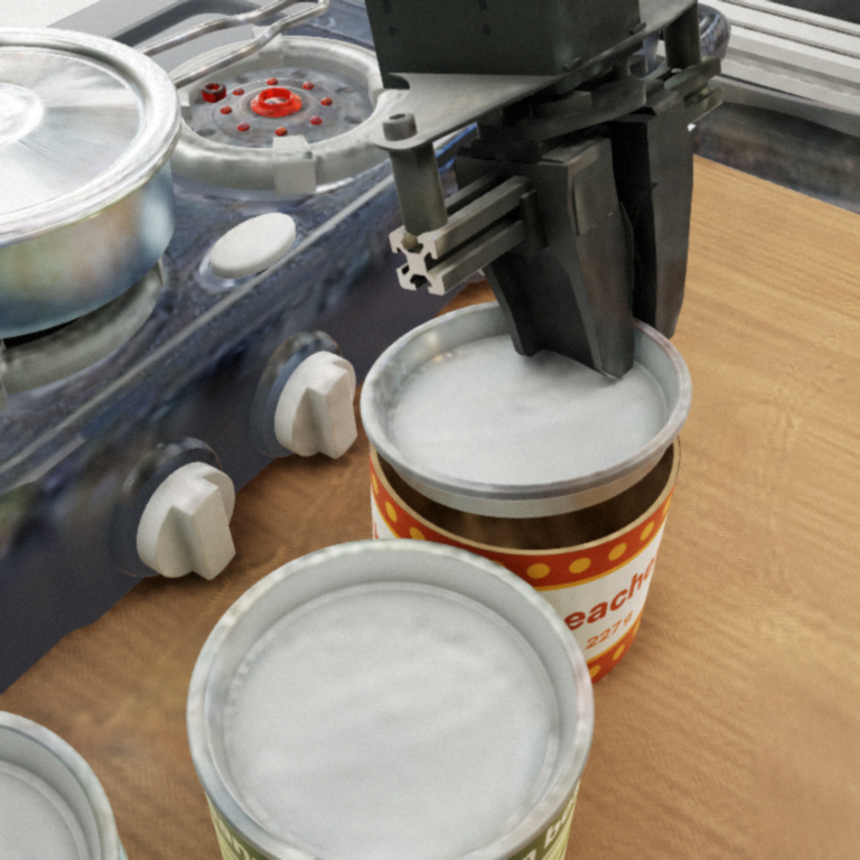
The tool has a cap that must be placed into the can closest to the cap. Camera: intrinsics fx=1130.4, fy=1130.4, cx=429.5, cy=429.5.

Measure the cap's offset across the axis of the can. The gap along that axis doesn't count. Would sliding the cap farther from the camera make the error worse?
No
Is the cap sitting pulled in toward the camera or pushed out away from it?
Pulled in toward the camera, 1.1 mm.
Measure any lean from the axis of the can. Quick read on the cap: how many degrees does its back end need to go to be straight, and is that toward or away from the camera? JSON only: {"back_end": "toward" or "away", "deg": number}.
{"back_end": "toward", "deg": 6.0}
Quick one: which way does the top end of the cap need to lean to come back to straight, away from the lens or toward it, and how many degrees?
Toward the lens, 6.0°
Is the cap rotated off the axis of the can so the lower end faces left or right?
Right
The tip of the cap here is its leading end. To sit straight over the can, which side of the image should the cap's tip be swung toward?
Left
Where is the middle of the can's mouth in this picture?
(523, 436)
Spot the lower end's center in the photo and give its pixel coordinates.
(525, 420)
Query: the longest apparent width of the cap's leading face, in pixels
294
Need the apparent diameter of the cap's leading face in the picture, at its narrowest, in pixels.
178
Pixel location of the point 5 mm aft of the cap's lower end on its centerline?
(524, 401)
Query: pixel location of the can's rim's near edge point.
(512, 552)
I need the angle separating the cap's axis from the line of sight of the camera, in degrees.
52.3
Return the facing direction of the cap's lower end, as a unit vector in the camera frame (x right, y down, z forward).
[0.10, 0.78, 0.61]
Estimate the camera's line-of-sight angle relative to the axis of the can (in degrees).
45.2
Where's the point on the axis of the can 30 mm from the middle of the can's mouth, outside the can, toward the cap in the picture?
(534, 327)
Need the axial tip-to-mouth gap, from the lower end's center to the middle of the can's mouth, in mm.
5.9
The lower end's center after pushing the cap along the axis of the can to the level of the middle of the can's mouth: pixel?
(523, 440)
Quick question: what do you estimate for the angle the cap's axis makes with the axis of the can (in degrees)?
9.1
